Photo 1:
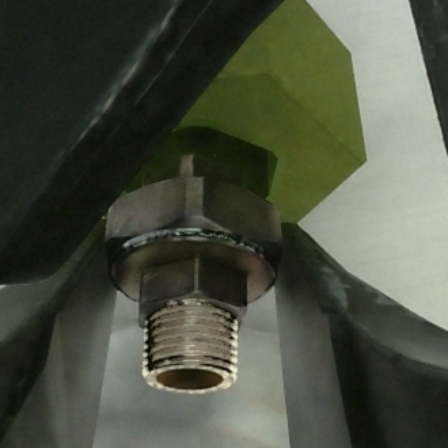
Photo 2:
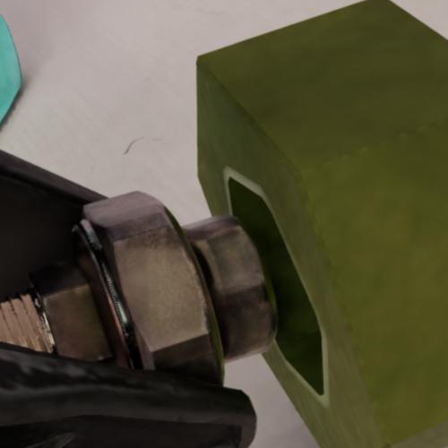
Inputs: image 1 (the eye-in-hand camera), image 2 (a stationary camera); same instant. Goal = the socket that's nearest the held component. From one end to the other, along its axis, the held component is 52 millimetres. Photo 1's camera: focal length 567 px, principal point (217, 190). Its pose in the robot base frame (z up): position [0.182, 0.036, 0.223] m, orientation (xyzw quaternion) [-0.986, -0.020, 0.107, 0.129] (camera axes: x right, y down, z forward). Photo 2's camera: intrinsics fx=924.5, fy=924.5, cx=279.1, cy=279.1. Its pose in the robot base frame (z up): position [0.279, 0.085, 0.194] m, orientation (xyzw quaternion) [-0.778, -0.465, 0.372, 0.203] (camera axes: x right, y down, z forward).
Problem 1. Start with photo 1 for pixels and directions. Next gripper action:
Swing the held component's tail end 6.3° farther from the camera, pivoting on its leading end. Move the held component 4.0 mm farther from the camera. Then push it straight in.
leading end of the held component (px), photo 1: (195, 182)
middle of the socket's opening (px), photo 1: (197, 176)
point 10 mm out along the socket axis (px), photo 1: (196, 208)
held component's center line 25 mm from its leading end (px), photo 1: (193, 266)
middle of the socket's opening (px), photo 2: (274, 285)
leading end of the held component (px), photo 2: (250, 279)
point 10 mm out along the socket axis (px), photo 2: (226, 304)
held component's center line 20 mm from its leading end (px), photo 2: (149, 311)
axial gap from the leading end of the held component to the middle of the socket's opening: 4.4 mm
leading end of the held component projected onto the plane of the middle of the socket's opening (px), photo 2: (272, 270)
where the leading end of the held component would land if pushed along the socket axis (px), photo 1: (196, 168)
